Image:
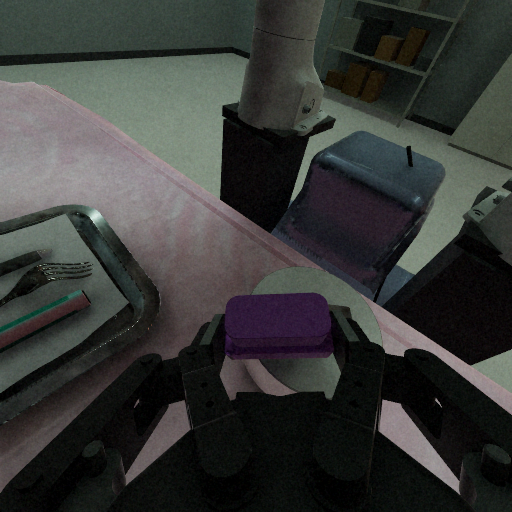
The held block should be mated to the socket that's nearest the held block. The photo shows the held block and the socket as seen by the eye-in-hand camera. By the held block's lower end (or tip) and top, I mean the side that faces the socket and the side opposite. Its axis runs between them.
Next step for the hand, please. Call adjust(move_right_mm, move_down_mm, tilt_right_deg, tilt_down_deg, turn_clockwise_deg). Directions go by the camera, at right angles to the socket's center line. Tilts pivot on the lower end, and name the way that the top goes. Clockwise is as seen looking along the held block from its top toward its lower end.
adjust(34.1, -19.9, 13, -9, 3)
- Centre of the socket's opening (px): [314, 320]
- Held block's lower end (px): [277, 333]
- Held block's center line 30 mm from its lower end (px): [276, 319]
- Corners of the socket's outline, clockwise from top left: [273, 297], [349, 306], [358, 345], [273, 336]
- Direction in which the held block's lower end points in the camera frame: [0.09, 0.53, 0.84]
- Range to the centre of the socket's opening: 20.4 cm
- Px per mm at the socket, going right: 1.2
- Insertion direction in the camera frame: [-0.14, 0.65, 0.75]
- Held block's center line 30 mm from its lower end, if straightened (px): [288, 312]
